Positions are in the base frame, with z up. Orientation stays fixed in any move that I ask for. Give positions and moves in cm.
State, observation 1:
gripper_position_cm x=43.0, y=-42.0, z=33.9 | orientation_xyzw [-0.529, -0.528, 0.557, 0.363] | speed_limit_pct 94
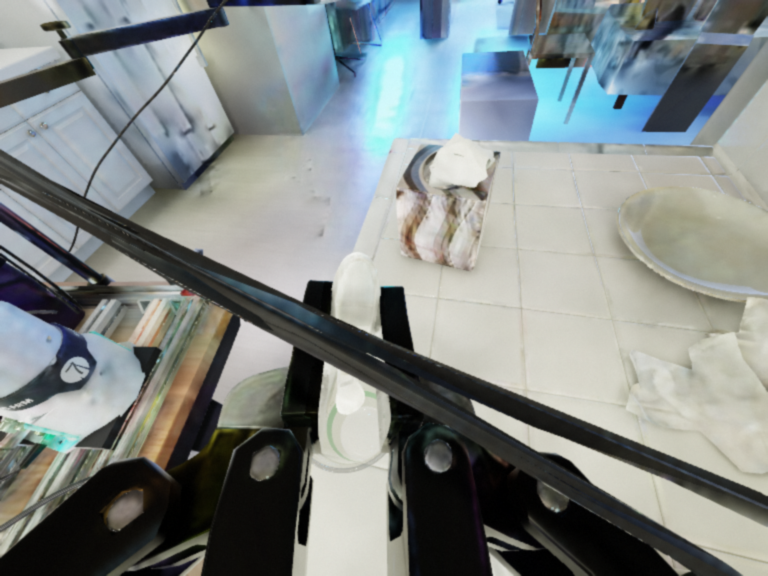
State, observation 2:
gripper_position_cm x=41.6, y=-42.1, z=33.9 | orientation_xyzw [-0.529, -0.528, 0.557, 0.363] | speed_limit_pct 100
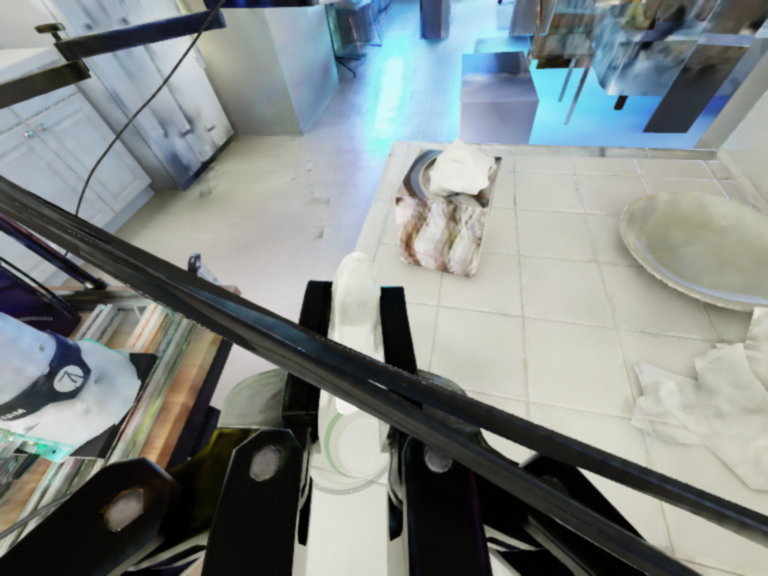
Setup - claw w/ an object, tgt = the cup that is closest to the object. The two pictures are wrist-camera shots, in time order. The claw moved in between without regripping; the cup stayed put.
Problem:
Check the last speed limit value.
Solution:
100%
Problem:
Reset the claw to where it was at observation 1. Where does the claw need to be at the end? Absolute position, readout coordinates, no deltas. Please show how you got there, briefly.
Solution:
Now at x=41.6, y=-42.1, z=33.9
Move by x=1.4, y=0.1, z=0.0
x: 41.6 + 1.4 = 43.0
y: -42.1 + 0.1 = -42.0
z: 33.9 + 0.0 = 33.9
=> x=43.0, y=-42.0, z=33.9
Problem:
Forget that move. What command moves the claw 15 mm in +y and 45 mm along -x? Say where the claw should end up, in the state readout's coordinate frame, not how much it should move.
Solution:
x=37.1, y=-40.6, z=33.9
